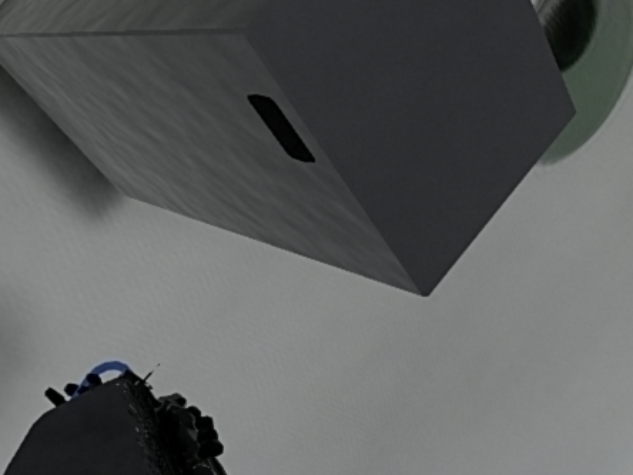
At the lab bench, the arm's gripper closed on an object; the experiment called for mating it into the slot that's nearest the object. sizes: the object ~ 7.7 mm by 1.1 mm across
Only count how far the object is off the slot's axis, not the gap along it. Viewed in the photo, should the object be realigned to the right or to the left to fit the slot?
Left

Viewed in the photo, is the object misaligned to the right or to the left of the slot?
Right

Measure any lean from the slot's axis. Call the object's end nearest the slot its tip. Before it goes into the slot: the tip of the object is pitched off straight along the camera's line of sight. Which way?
Toward the lens

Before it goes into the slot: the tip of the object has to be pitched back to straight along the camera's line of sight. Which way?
Away from the lens

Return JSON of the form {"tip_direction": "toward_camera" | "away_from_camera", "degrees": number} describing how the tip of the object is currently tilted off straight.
{"tip_direction": "toward_camera", "degrees": 4}

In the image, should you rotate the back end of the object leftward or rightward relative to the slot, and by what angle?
Leftward, 4°

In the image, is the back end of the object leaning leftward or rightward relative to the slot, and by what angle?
Rightward, 4°

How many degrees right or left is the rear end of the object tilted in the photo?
4° right.
